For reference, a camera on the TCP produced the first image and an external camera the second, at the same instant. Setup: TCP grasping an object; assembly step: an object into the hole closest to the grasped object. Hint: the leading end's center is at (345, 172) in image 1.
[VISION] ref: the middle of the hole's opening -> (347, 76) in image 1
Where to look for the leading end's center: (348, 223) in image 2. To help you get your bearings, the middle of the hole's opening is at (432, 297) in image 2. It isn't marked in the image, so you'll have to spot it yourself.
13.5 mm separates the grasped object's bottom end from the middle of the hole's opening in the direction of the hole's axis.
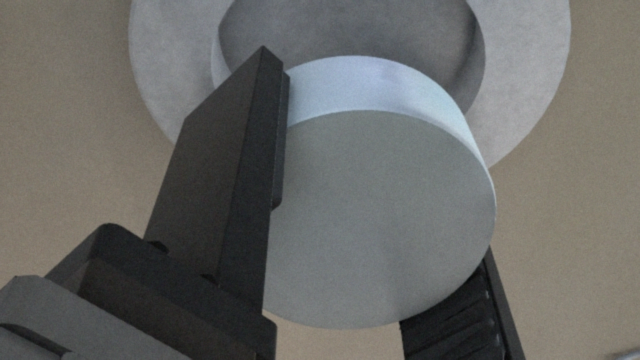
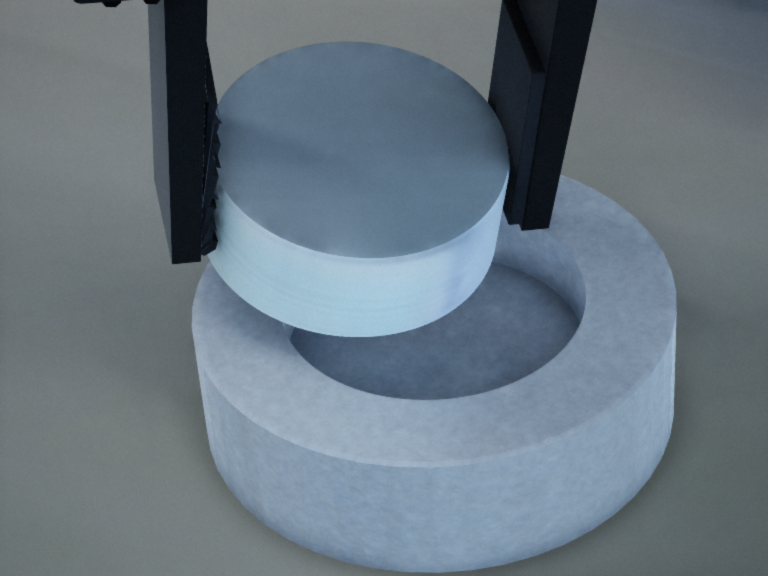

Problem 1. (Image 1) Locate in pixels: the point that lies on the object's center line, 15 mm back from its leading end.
(351, 205)
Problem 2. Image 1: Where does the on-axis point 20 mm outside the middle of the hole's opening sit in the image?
(348, 129)
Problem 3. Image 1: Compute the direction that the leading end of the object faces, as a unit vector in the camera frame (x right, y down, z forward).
[-0.05, -0.58, 0.81]
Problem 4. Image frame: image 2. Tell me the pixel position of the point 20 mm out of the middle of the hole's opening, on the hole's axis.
(428, 229)
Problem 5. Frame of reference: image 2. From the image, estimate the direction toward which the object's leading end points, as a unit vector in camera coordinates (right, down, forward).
[-0.09, 0.65, 0.75]
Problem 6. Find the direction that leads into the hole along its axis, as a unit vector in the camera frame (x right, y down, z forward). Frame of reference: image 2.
[0.06, 0.77, 0.63]
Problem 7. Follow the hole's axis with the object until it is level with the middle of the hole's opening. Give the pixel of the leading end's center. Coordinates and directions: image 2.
(352, 268)
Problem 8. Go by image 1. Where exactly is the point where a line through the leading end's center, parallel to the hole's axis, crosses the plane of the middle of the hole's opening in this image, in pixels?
(345, 137)
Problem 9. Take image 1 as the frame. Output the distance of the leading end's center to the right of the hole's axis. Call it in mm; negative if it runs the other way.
-1
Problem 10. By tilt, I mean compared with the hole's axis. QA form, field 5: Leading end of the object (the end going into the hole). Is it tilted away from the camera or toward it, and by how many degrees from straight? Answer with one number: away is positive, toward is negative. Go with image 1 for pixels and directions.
12°
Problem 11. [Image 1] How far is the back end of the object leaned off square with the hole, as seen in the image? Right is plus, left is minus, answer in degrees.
4°
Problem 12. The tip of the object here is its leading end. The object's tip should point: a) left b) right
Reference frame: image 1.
b
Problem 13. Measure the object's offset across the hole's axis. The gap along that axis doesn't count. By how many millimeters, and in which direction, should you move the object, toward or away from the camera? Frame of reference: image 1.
22 mm toward the camera
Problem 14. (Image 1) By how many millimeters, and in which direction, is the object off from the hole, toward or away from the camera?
22 mm away from the camera
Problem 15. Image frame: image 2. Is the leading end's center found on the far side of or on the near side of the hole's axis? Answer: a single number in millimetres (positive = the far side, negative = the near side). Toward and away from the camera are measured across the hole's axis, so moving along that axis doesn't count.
13
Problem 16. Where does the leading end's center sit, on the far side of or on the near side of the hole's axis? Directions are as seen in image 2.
Far side
